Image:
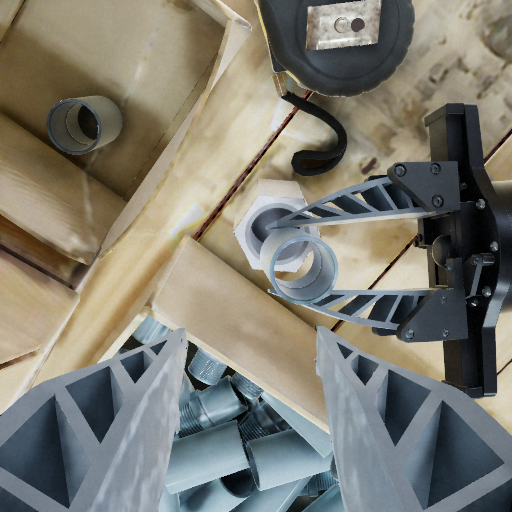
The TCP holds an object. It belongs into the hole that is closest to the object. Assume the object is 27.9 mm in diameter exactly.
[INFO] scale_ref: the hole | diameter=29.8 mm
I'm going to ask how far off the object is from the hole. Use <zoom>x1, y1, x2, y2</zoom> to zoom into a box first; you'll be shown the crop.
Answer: <zoom>210, 140, 390, 320</zoom>
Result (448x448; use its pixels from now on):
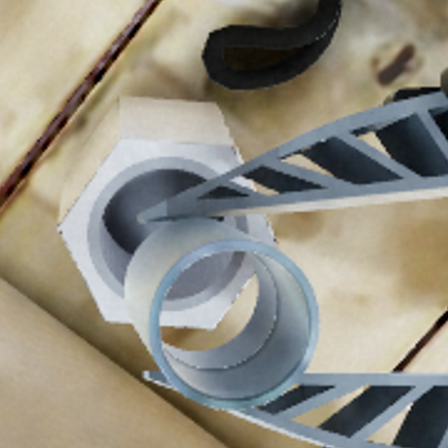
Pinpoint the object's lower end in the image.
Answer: (195, 289)
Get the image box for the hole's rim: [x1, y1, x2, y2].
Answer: [99, 168, 236, 300]
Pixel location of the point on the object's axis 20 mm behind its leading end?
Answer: (210, 302)
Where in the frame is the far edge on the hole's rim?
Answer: (178, 300)
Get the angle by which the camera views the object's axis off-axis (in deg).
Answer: 10 degrees
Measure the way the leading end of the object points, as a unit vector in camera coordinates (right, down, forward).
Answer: [-0.07, -0.12, 0.99]
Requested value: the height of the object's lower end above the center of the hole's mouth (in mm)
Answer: 35.0 mm
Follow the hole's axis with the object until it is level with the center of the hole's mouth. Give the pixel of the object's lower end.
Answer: (187, 240)
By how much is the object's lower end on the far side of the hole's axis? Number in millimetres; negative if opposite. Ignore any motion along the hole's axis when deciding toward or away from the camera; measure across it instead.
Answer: 1.8
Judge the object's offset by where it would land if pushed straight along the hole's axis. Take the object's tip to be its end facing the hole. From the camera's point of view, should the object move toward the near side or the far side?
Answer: Toward the near side.
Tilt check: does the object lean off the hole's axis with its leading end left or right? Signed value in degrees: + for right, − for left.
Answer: -6
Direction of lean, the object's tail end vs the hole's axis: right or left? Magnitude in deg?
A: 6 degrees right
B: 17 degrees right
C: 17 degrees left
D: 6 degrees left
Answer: A
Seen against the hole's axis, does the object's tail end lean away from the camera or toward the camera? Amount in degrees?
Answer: toward, 10 degrees
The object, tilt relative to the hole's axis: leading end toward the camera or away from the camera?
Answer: away
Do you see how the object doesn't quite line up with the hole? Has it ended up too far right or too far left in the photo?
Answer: It's ended up too far right.
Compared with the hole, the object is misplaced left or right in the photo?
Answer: Right
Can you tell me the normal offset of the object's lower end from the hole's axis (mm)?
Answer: 4.4 mm
